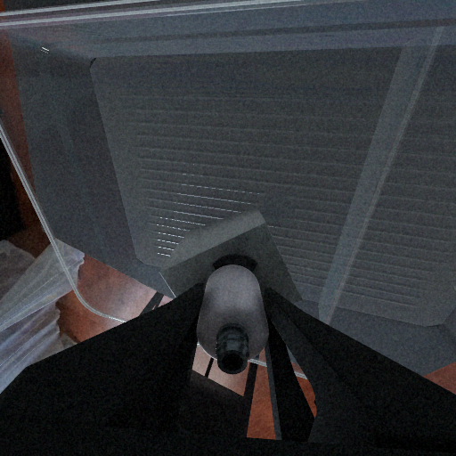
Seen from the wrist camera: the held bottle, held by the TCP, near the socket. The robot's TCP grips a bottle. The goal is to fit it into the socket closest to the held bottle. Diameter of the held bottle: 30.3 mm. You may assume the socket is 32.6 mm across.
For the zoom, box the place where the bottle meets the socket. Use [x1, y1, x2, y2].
[150, 230, 310, 390]
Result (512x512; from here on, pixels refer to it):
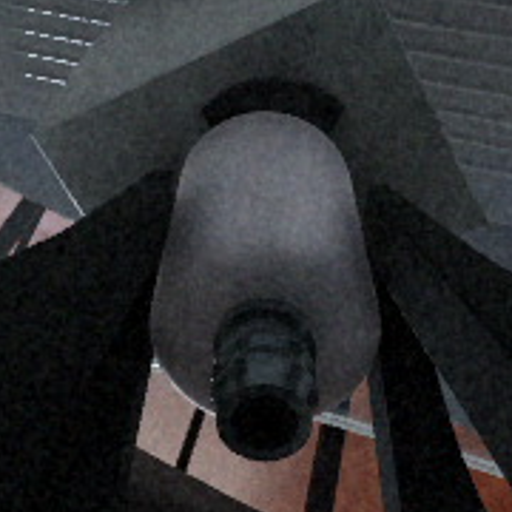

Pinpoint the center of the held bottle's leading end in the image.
(265, 185)

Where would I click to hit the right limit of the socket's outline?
(365, 158)

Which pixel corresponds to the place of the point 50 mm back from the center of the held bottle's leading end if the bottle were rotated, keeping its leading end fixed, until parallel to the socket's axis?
(268, 423)

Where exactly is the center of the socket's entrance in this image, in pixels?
(274, 160)

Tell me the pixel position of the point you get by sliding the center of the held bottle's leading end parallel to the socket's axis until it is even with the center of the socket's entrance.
(265, 182)

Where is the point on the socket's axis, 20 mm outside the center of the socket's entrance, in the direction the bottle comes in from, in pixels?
(277, 226)

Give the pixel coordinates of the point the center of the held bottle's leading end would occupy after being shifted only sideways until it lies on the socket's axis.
(274, 164)

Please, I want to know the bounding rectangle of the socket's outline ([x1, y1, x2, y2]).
[184, 77, 365, 238]

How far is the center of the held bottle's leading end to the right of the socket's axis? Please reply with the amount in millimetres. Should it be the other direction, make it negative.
-1.8

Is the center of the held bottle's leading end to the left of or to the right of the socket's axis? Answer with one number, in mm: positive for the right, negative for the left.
-1.8

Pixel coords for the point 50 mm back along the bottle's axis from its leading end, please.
(264, 419)

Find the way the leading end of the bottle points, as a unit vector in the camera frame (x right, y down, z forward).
[0.02, -0.26, 0.96]

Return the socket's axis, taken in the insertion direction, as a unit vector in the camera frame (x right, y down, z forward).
[0.01, -0.27, 0.96]

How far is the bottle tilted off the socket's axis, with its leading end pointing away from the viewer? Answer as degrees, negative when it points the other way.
0.6

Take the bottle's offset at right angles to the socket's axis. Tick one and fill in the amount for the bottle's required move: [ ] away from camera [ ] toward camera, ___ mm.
Toward camera, 4.3 mm

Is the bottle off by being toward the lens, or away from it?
Away from the lens, 4.3 mm.

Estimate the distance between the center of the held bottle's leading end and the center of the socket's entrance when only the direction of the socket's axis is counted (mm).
1.2 mm

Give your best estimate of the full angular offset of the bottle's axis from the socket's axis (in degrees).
0.8°
